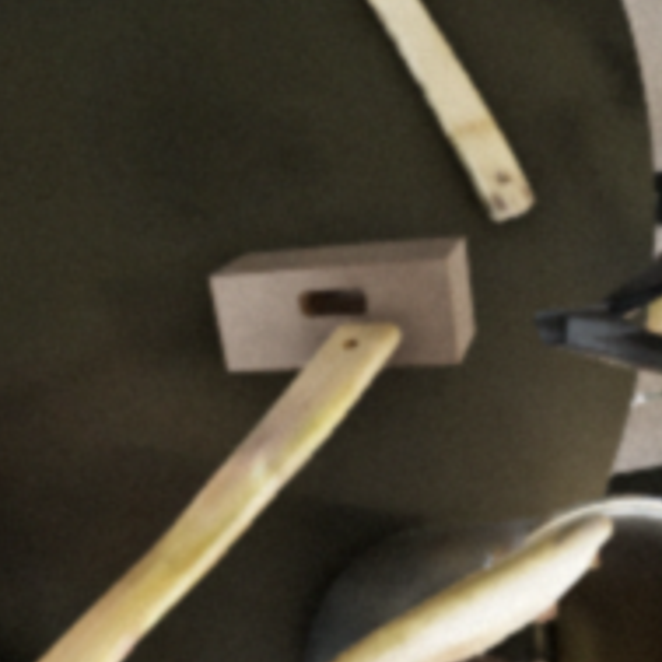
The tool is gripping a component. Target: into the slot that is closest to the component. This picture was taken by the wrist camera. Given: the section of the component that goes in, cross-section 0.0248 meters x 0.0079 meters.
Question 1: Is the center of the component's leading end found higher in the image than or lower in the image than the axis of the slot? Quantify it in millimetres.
6.2 mm lower
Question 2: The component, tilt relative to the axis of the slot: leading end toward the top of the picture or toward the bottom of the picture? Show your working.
Leading end at (372, 330)
50 mm back along its center line: (311, 401)
If it were straight, that would be at (332, 377)
The difference has a component of 29.9 px toward the bottom of the picture
At about 2.85 px/mm, that's 29.9 / 2.85 = 10.5 mm
Its tail end leans asin(10.5 / 50) = 12° that way, so its leading end points toward the top of the picture
=> Up
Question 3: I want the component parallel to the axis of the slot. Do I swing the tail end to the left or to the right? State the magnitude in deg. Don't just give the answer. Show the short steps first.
Leading end at (372, 330)
50 mm back along its center line: (311, 401)
If it were straight, that would be at (332, 377)
The difference has a component of 20.0 px to the left
At about 3.0 px/mm, that's 20.0 / 3.0 = 6.7 mm
Its tail end leans asin(6.7 / 50) = 8° that way, so its leading end points to the right
=> 8° right
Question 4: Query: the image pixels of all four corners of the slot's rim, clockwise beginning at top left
(296, 292), (365, 287), (369, 314), (300, 317)
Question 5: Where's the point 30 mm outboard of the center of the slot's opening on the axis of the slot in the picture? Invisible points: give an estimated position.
(306, 326)
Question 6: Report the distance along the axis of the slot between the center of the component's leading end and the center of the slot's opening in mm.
Hard to tell at this size: roughly 0 to 36 mm. A closer look would help.
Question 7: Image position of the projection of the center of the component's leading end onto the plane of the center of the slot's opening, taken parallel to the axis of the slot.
(375, 327)
